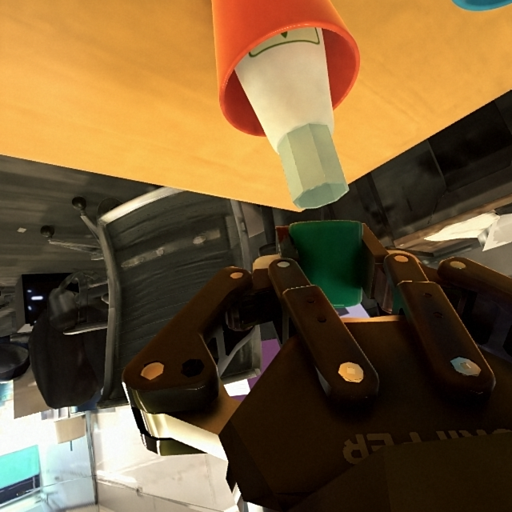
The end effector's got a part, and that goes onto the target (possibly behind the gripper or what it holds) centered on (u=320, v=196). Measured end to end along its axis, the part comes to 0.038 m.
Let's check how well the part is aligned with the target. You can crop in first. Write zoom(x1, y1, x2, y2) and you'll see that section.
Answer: zoom(180, 140, 370, 330)
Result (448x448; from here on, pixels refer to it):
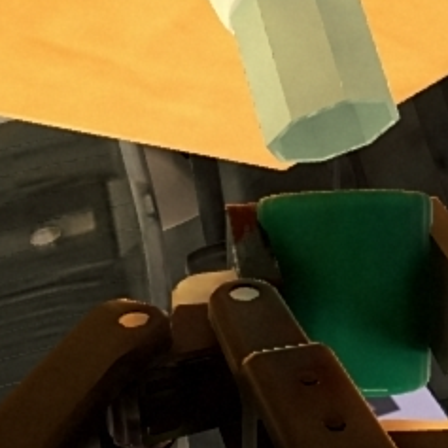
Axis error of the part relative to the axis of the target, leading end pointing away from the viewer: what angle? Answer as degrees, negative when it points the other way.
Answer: -14
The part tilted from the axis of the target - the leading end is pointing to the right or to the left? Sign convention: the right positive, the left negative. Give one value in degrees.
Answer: 16
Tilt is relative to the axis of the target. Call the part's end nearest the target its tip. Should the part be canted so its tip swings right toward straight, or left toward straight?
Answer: Left
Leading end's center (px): [342, 196]
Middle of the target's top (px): [333, 133]
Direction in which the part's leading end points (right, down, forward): [-0.02, -1.00, -0.03]
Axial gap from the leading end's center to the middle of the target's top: 15.0 mm
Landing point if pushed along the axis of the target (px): [322, 130]
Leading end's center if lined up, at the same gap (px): [353, 197]
